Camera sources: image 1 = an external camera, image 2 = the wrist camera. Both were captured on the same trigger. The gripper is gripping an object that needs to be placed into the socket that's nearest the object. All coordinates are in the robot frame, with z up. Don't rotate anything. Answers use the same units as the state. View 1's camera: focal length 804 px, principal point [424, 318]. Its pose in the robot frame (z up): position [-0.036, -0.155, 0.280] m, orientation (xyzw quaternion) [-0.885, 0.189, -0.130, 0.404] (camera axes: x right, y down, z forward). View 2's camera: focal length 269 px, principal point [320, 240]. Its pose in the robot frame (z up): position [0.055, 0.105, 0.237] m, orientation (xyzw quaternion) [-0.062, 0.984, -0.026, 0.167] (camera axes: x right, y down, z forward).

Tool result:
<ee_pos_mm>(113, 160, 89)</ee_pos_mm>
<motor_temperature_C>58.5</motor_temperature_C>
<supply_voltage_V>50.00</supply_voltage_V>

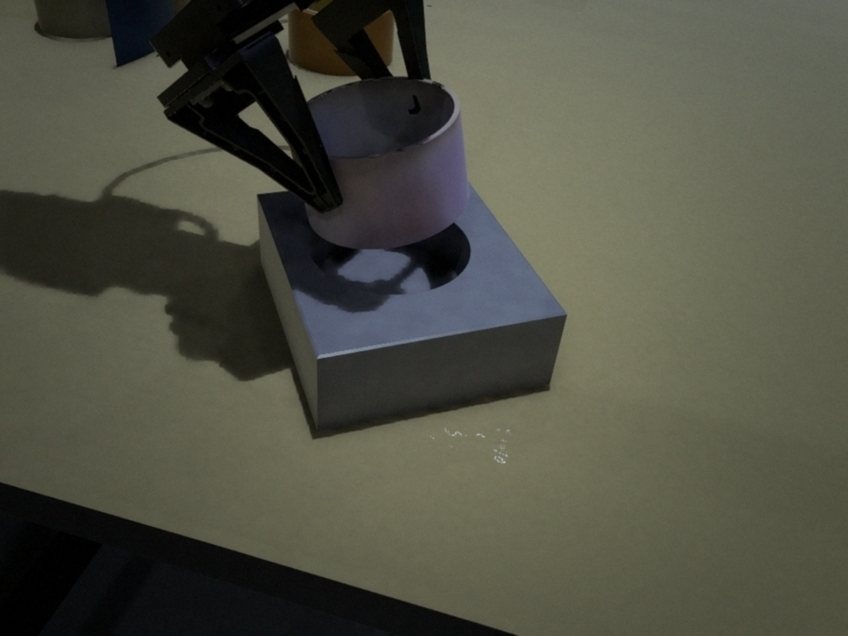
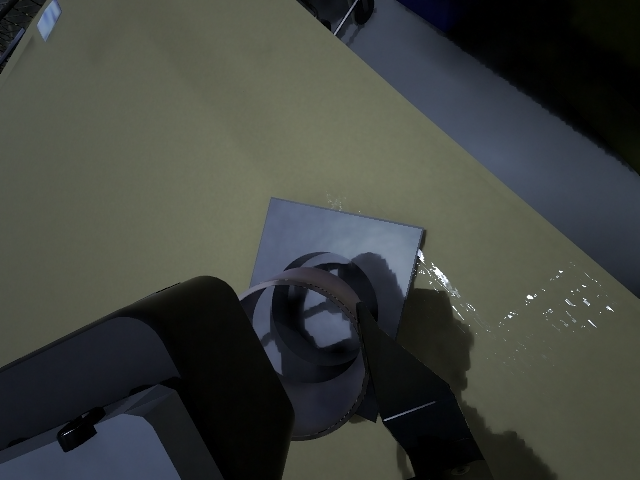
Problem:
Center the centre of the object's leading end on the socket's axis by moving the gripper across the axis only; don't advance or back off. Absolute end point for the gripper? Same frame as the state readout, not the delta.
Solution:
(110, 149, 89)
